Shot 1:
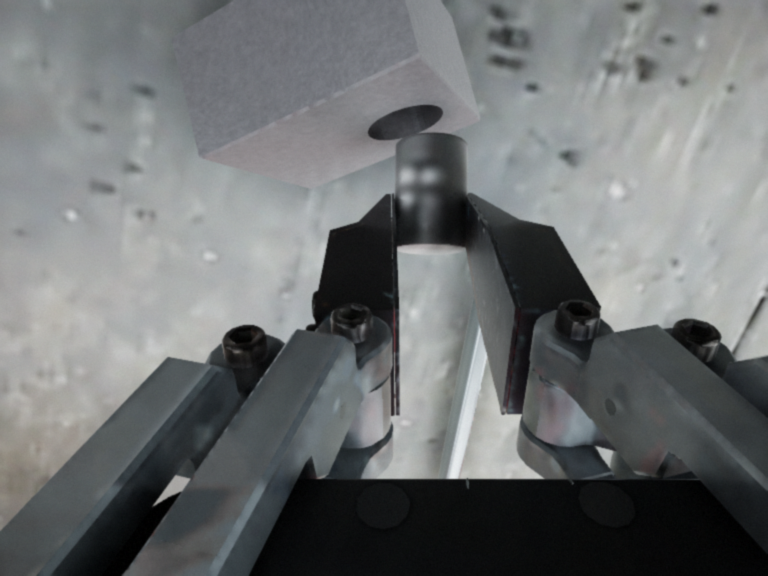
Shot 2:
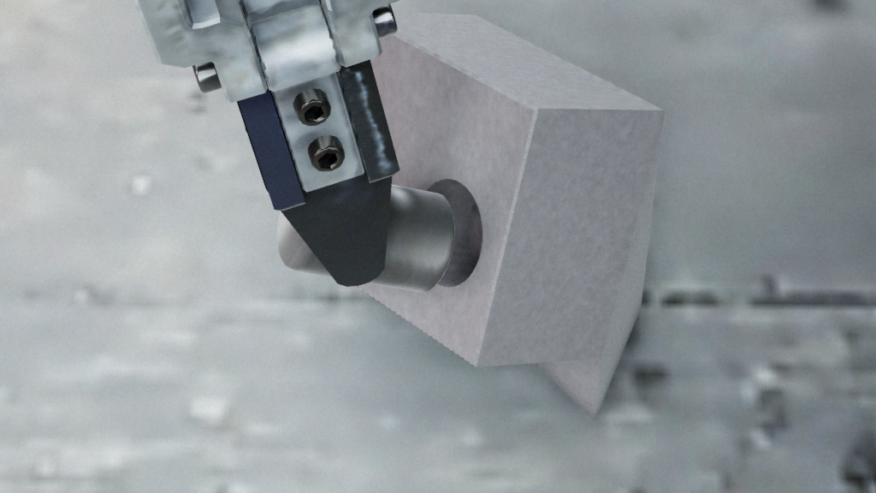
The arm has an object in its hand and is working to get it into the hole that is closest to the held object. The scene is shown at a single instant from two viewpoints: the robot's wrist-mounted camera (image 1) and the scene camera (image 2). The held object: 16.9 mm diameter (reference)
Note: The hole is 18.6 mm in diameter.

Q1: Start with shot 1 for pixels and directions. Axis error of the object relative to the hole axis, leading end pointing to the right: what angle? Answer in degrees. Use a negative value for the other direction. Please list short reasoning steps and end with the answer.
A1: Leading end at (431, 144)
20 mm back along its center line: (430, 228)
If it were straight, that would be at (453, 225)
The difference has a component of 23.1 px to the left
At about 4.33 px/mm, that's 23.1 / 4.33 = 5.3 mm
Its tail end leans asin(5.3 / 20) = 15° that way, so its leading end points to the right
=> 15
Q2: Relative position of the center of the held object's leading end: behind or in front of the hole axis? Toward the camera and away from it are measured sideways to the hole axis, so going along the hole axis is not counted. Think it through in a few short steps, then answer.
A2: Shot 1: leading end at (431, 144), hole at (405, 123)
Shot 2: leading end at (432, 243), hole at (447, 233)
Let g be the gap along the axis, d the offset away from shot 1's camera, and s the offset to the right in shot 1
s ≈ 4.7 mm
In shot 1 it looks 6.2 mm out along the axis: 0.94 g + 0.35 d - 0.01 s = 6.2
In shot 2 it looks 1.7 mm across the axis (down is positive): 0.79 d + 0.62 s = 1.7
Solving: g = 7.2 mm, d = -1.5 mm
=> in front
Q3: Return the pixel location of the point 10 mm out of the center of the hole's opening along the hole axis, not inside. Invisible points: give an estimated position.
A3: (415, 162)
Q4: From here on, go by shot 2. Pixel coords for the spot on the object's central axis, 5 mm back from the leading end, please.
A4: (406, 238)
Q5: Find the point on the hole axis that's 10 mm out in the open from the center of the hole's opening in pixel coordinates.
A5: (402, 234)
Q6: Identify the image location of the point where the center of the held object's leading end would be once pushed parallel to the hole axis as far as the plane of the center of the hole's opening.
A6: (465, 242)
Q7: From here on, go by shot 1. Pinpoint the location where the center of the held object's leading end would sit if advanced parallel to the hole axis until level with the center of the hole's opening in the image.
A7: (423, 115)
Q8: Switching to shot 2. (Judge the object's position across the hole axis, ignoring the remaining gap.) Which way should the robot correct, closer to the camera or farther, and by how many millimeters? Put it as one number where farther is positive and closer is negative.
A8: +4.7 mm
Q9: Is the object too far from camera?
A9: No
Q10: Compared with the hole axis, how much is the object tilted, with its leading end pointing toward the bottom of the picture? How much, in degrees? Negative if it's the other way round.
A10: 10
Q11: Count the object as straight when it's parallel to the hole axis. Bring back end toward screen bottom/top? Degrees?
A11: Toward screen bottom, 10°
